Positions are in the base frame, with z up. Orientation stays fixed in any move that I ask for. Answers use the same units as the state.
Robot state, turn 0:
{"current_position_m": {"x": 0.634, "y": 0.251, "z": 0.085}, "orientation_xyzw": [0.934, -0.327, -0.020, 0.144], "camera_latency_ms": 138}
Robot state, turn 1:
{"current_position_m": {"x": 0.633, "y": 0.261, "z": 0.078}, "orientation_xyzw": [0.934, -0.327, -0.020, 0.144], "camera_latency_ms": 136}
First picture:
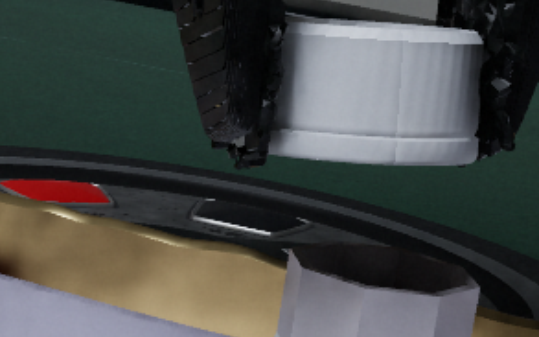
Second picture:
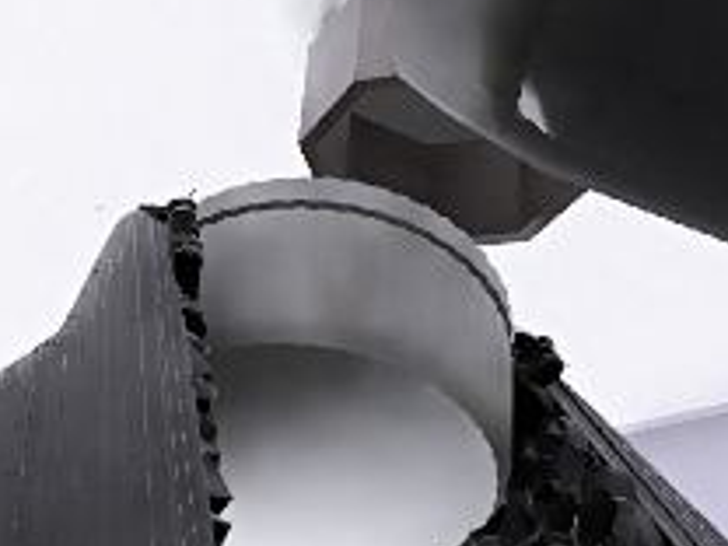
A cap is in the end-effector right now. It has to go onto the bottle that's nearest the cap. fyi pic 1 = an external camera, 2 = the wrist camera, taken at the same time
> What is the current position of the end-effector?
{"x": 0.633, "y": 0.261, "z": 0.078}
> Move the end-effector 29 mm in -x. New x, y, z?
{"x": 0.604, "y": 0.261, "z": 0.078}
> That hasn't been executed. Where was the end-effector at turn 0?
{"x": 0.634, "y": 0.251, "z": 0.085}
